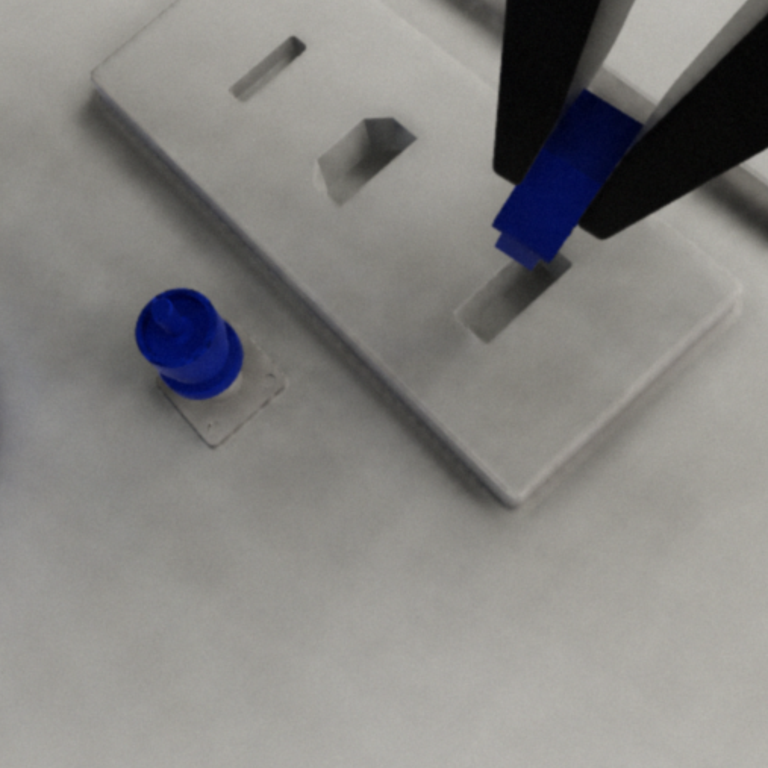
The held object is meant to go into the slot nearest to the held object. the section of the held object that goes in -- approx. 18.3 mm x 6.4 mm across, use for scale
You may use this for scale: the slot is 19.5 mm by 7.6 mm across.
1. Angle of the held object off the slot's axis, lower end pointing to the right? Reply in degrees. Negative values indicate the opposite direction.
-10.9

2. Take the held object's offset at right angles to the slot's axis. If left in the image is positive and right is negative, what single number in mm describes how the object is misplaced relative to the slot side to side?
-5.3 mm

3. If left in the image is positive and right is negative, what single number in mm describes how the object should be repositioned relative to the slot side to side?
+5.3 mm

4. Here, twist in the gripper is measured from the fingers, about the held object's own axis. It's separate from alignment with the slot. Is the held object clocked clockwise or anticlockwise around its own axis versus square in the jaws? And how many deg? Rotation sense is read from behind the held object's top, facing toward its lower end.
1.2° clockwise

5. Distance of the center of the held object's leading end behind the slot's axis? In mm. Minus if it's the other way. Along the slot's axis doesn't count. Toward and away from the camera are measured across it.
4.2

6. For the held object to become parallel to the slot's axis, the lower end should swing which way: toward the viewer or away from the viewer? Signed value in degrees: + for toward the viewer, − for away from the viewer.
7.5

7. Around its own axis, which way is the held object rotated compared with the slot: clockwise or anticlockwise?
anticlockwise

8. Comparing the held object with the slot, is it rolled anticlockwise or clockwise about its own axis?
anticlockwise

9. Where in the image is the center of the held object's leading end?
(547, 210)

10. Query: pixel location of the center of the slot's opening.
(512, 289)

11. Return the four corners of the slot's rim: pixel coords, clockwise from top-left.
(451, 313), (538, 235), (573, 264), (484, 344)

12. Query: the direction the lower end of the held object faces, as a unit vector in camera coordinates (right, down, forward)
[0.05, 0.25, 0.97]

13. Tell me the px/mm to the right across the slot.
6.3

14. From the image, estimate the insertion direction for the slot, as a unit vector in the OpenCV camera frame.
[0.22, 0.38, 0.90]

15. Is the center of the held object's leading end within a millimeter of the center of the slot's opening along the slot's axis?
no

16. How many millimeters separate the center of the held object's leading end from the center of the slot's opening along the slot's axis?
18.9 mm

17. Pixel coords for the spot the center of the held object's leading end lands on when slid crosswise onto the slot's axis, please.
(510, 237)

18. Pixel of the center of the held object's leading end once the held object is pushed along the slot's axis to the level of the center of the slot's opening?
(545, 265)

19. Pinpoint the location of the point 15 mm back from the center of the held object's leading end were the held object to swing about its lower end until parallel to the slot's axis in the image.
(549, 157)
